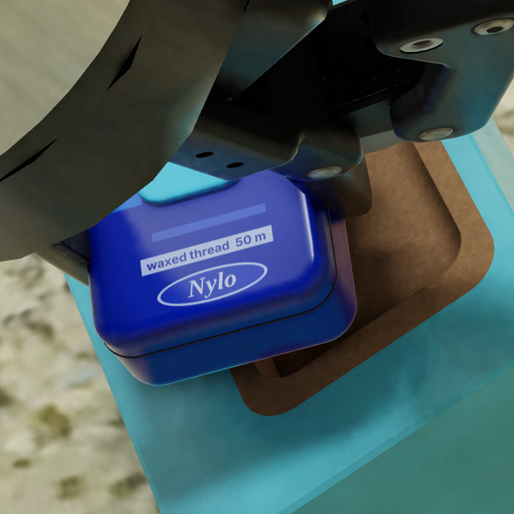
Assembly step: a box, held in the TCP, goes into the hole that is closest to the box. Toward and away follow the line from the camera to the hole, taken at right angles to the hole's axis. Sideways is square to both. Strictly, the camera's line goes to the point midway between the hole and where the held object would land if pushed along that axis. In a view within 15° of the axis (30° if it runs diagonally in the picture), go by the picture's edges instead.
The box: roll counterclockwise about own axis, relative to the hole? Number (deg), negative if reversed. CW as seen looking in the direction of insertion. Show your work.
Across its leading end, its midline runs from (118, 244) to (341, 184)
Matched to the hole, that would run from (126, 273) to (332, 156)
So it's rolled about 17° clockwise
Answer: -17
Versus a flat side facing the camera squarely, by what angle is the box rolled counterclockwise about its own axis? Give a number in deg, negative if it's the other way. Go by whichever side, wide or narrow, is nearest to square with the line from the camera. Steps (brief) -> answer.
Across its leading end, its midline runs from (118, 244) to (341, 184)
Square to the camera, that would run from (133, 285) to (324, 144)
So it's rolled about 25° clockwise
Answer: -25
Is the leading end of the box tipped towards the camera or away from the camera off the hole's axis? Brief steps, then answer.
If it were straight, the box would be seen about 45° from end-on
It's seen about 33° from end-on
Its tail end leans 45 - 33 = 12° towards the camera, so its leading end points away from the camera
Answer: away
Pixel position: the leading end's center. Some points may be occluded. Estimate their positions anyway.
(229, 214)
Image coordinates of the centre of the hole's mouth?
(311, 204)
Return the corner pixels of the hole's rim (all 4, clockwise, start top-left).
(162, 157), (352, 27), (472, 254), (266, 391)
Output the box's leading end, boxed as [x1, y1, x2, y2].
[102, 39, 364, 397]
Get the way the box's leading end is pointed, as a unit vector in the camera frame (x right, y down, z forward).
[0.27, 0.44, 0.86]
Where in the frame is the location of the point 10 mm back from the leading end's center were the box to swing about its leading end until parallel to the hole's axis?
(198, 182)
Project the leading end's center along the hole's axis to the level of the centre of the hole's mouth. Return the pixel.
(262, 248)
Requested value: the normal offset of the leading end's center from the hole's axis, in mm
10.8 mm
